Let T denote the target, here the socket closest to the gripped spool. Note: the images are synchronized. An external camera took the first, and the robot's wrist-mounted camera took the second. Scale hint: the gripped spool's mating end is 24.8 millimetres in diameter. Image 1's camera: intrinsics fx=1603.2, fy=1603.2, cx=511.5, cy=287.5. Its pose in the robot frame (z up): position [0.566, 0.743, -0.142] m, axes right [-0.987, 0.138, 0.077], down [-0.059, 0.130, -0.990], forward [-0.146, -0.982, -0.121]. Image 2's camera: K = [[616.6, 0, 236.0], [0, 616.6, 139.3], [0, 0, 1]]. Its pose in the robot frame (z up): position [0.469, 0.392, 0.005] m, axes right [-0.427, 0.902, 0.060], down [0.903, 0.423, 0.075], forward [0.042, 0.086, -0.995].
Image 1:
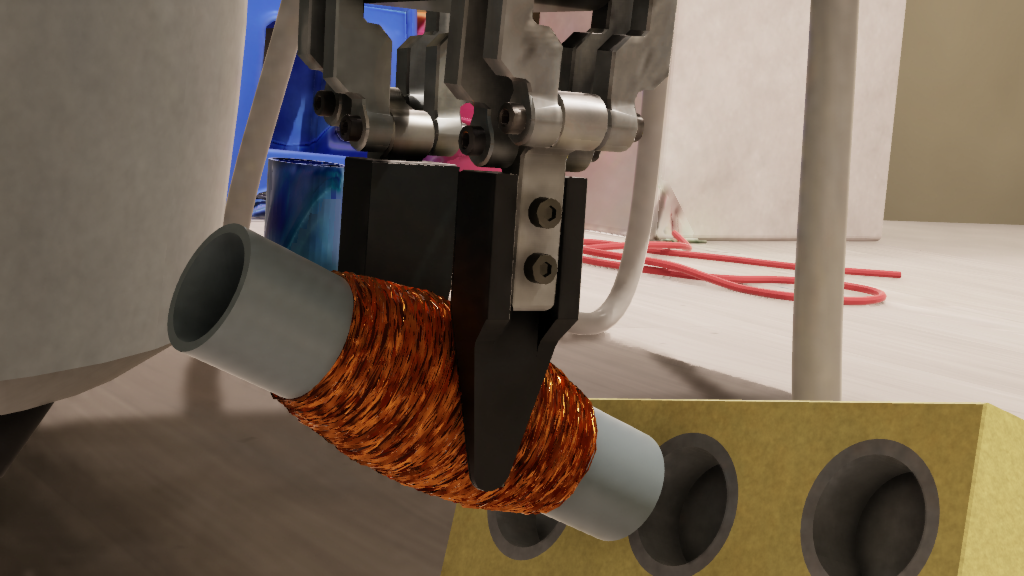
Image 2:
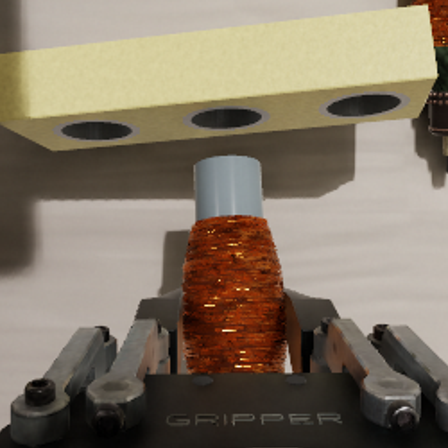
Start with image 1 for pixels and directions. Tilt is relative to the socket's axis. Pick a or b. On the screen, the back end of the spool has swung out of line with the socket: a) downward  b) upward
b
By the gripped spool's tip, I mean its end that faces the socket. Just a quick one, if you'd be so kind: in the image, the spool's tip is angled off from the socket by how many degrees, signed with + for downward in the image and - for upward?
+5°
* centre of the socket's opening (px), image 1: (680,505)
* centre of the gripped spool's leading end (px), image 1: (621,485)
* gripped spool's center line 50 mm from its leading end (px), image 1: (449,403)
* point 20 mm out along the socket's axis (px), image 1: (617,484)
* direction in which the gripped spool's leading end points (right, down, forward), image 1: [0.72, 0.40, 0.57]
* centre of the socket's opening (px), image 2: (226,119)
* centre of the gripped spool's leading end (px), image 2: (227,165)
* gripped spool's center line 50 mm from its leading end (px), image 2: (233,303)
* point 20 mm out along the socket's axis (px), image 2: (229,170)
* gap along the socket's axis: 18.2 mm
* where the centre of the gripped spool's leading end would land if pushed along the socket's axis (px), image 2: (224,119)
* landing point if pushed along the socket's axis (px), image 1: (678,505)
